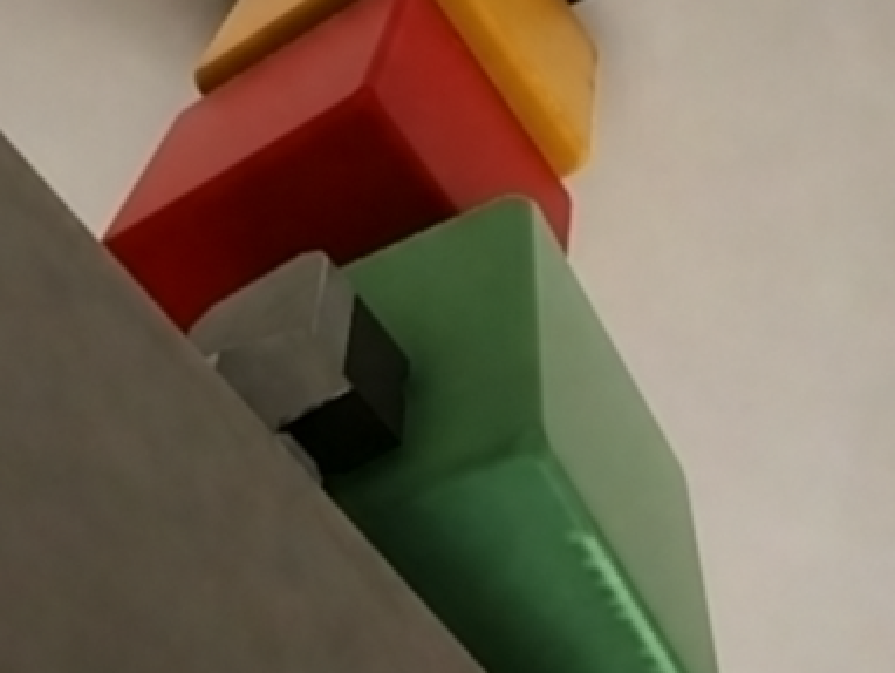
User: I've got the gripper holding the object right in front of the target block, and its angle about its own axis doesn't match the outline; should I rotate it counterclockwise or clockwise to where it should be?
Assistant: Rotate it 7° counterclockwise.
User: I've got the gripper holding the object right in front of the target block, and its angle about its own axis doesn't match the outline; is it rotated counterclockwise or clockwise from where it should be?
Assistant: It's rotated 7° clockwise from where it should be.
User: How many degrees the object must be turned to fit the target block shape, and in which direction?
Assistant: 7° counterclockwise
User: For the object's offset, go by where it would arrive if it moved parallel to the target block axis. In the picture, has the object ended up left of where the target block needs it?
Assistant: No
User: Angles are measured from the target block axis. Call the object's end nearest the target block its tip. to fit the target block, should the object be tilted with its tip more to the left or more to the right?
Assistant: right
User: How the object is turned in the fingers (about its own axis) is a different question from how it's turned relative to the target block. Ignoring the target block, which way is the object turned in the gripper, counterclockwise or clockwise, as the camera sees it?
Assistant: It's turned clockwise in the gripper.
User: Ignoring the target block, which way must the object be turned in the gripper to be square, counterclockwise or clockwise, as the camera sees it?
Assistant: It must be turned counterclockwise in the gripper.
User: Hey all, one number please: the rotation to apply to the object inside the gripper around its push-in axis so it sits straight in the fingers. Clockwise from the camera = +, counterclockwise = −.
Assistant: -7°
